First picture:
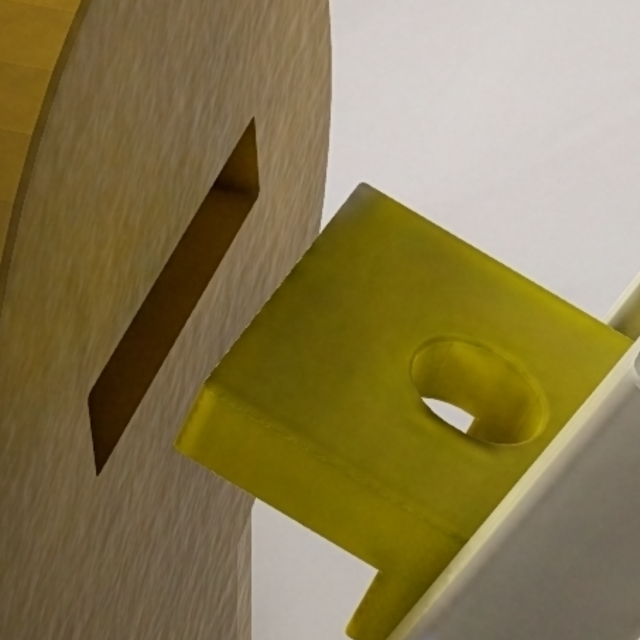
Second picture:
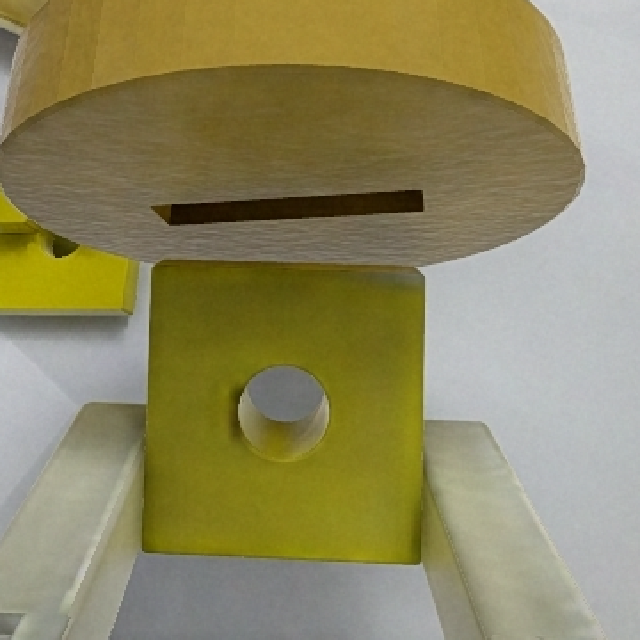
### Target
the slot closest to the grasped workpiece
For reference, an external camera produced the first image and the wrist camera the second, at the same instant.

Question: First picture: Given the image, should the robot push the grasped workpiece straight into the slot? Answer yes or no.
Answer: No. Tilt the grasped workpiece's tail end 19° toward the top of the picture and 11° toward the viewer, pivoting on its leading end. Turn it 10° anticlockwise, as seen from its tail end. Then push it straight in.
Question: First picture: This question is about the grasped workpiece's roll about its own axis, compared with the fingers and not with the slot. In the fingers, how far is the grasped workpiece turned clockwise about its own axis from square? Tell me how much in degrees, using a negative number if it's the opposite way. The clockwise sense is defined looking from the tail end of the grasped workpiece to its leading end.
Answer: -1
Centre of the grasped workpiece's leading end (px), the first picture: [270, 307]
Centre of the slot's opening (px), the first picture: [178, 289]
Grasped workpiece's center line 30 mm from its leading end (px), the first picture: [496, 440]
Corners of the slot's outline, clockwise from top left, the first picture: [254, 114], [259, 193], [96, 478], [87, 396]
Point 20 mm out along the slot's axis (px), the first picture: [343, 321]
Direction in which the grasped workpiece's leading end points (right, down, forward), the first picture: [-0.86, -0.51, 0.03]
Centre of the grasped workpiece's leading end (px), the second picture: [287, 265]
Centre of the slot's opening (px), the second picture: [286, 208]
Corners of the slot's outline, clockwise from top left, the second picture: [148, 206], [422, 189], [424, 211], [169, 225]
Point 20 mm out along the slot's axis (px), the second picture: [286, 313]
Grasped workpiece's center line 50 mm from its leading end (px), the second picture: [281, 540]
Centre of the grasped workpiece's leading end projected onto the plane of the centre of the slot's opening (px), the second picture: [288, 209]
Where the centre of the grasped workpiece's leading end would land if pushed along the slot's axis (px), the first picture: [179, 289]
